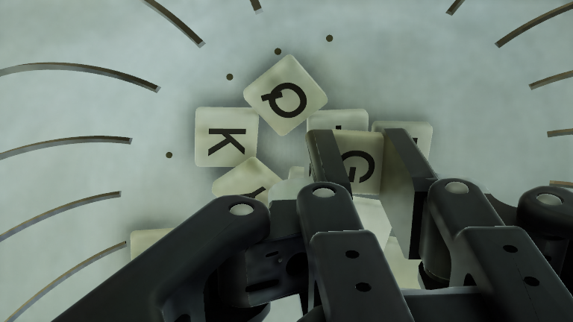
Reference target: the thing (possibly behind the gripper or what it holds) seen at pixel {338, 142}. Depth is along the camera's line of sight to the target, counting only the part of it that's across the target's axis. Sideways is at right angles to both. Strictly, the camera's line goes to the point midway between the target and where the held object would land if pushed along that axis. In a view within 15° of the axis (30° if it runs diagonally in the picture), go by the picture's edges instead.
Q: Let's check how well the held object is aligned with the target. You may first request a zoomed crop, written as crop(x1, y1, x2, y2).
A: crop(270, 90, 410, 230)
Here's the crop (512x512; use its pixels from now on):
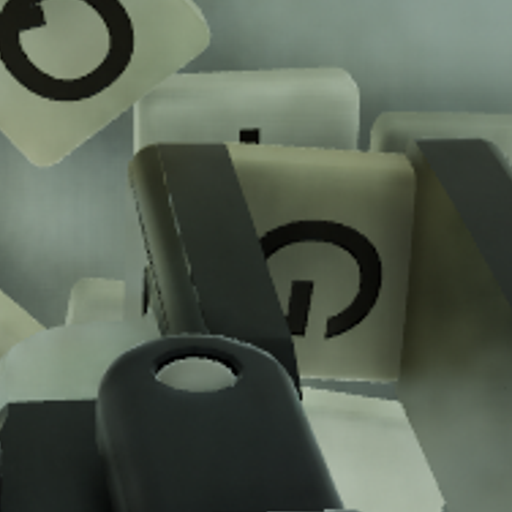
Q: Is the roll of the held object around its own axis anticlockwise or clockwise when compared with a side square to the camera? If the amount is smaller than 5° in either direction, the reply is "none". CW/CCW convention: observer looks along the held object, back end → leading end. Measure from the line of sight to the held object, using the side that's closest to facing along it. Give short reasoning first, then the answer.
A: Across its leading end, its midline runs from (187, 244) to (414, 259)
Square to the camera, that would run from (193, 295) to (410, 208)
So it's rolled about 28° clockwise
Answer: Clockwise
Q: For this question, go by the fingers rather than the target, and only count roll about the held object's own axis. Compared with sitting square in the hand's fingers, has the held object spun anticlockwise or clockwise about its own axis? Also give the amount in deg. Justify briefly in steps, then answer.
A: Across its leading end, its midline runs from (187, 244) to (414, 259)
Square in the fingers, that would run from (186, 254) to (415, 249)
So it's rolled about 5° clockwise
Answer: Clockwise, 5°
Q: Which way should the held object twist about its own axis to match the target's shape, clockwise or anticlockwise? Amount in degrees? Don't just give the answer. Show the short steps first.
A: Across its leading end, its midline runs from (187, 244) to (414, 259)
Matched to the target, that would run from (186, 257) to (416, 247)
So it's rolled about 7° clockwise
Answer: Anticlockwise, 7°
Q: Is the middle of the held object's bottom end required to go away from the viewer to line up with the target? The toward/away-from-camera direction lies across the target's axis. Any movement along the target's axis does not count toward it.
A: No
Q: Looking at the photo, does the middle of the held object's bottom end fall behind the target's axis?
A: Yes
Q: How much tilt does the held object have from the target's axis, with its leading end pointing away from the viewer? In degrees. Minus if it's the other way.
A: 0
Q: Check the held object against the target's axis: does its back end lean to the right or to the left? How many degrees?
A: Left, 1°
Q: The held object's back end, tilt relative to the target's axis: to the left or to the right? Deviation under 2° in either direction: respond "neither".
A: neither
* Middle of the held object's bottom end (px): (301, 252)
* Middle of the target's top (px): (249, 191)
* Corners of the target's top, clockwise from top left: (138, 92), (364, 82), (354, 286), (138, 297)
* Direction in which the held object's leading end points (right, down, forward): [-0.07, -0.44, 0.90]
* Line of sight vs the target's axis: 26°
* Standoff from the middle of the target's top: 10.5 mm
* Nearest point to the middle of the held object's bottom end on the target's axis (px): (270, 243)
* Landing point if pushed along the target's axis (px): (278, 200)
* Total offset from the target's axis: 2.7 mm
